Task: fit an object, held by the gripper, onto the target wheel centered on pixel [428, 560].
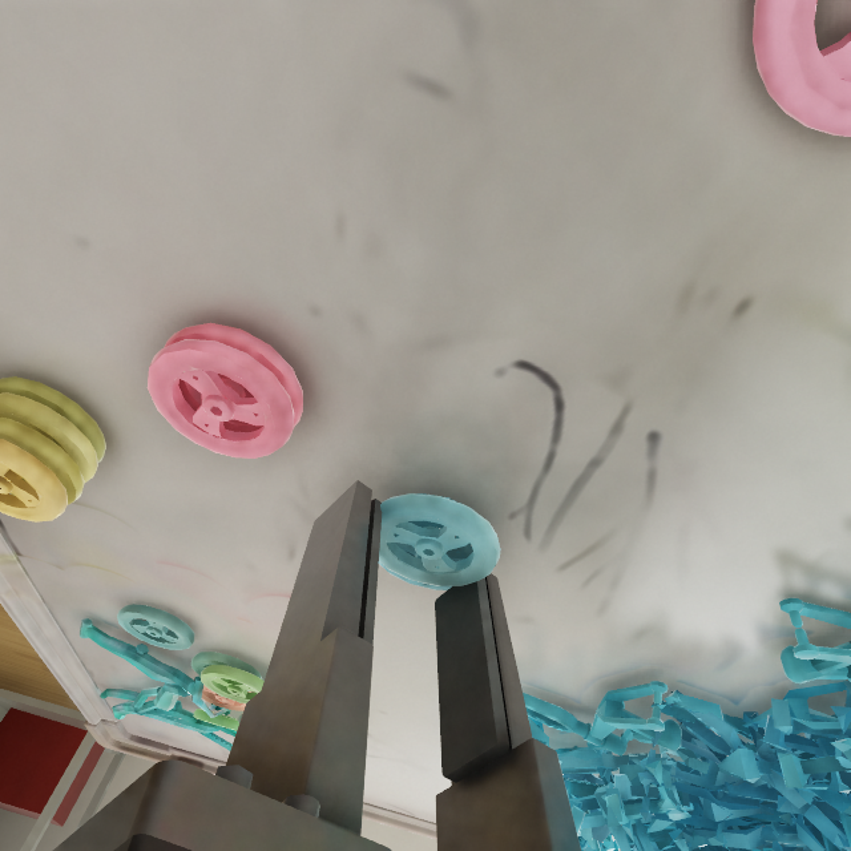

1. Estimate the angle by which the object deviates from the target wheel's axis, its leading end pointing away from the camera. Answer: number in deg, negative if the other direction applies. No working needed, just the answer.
+1
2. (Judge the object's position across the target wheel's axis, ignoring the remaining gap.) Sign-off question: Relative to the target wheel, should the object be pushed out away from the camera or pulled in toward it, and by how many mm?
Out away from the camera, 12 mm
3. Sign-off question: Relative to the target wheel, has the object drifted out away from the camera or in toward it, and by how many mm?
In toward the camera, 12 mm
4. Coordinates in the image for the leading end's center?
[433, 533]
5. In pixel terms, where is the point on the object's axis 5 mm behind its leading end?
[428, 552]
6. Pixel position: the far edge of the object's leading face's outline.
[424, 568]
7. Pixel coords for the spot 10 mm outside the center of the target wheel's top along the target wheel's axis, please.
[419, 597]
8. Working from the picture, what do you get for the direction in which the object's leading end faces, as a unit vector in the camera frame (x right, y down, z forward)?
[0.20, -0.69, 0.70]
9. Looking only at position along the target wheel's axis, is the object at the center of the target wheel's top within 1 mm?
yes
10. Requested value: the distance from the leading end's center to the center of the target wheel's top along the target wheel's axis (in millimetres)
1
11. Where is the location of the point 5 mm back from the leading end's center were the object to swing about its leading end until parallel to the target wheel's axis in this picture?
[428, 552]
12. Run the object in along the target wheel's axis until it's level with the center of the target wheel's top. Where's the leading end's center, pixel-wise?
[433, 531]
